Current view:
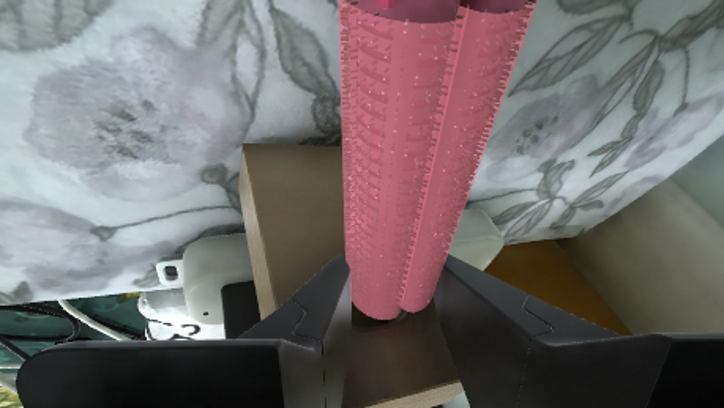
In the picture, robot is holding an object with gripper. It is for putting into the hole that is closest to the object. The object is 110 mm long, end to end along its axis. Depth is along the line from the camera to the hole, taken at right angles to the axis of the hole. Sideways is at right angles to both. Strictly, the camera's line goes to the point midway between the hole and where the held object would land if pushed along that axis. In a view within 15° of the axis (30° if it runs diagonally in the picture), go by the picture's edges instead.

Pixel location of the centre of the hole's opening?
(367, 289)

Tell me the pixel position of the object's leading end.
(389, 282)

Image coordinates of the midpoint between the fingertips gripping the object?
(384, 270)

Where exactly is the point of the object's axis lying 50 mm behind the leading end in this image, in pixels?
(408, 162)

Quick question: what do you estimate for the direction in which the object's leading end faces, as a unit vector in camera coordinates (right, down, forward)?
[0.02, 0.63, 0.78]

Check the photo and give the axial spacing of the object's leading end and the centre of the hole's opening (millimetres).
6.0 mm

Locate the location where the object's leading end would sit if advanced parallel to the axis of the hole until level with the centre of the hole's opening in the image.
(383, 292)

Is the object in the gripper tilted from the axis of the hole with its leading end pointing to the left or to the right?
Right

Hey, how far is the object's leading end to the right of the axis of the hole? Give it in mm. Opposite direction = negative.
4.9

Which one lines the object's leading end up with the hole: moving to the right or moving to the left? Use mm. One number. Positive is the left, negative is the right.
4.9

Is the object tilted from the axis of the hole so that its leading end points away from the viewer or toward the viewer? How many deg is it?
Away, 12°

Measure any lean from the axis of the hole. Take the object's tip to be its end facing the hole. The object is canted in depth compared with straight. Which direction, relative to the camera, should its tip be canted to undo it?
Toward the camera
